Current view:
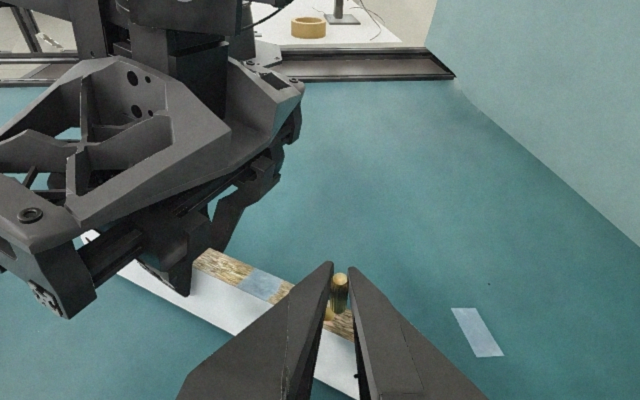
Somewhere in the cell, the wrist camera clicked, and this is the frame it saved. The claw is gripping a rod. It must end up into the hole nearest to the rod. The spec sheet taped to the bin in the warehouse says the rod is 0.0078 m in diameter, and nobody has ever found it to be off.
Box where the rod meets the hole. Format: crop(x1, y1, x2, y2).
crop(280, 250, 380, 350)
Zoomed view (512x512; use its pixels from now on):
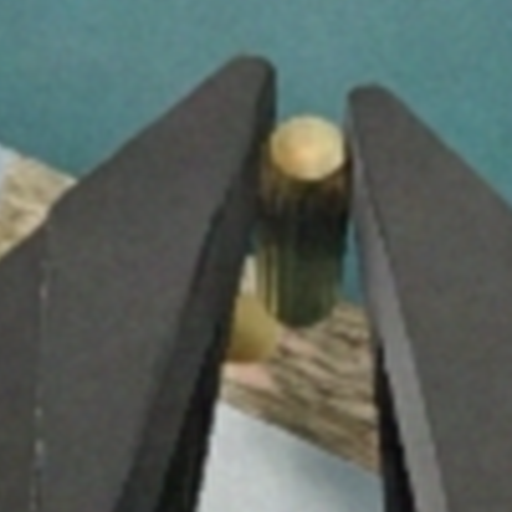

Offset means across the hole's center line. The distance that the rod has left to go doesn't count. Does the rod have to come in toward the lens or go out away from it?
out

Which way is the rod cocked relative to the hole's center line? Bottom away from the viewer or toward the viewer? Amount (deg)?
Away, 5.8°

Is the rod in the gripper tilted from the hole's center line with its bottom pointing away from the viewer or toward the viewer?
Away

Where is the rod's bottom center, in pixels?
(297, 299)

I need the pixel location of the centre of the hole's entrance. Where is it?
(238, 328)

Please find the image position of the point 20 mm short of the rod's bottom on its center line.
(305, 177)

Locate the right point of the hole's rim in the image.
(281, 333)

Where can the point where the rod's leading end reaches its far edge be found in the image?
(300, 264)

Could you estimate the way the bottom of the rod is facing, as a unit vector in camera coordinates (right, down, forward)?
[0.00, 0.73, 0.69]

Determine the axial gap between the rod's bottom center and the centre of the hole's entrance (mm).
8.7 mm

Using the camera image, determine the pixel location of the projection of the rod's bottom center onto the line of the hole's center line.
(242, 273)

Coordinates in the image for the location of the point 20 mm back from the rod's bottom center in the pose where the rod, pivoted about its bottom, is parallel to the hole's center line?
(312, 158)

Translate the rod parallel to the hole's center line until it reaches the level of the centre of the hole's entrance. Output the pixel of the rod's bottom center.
(292, 355)
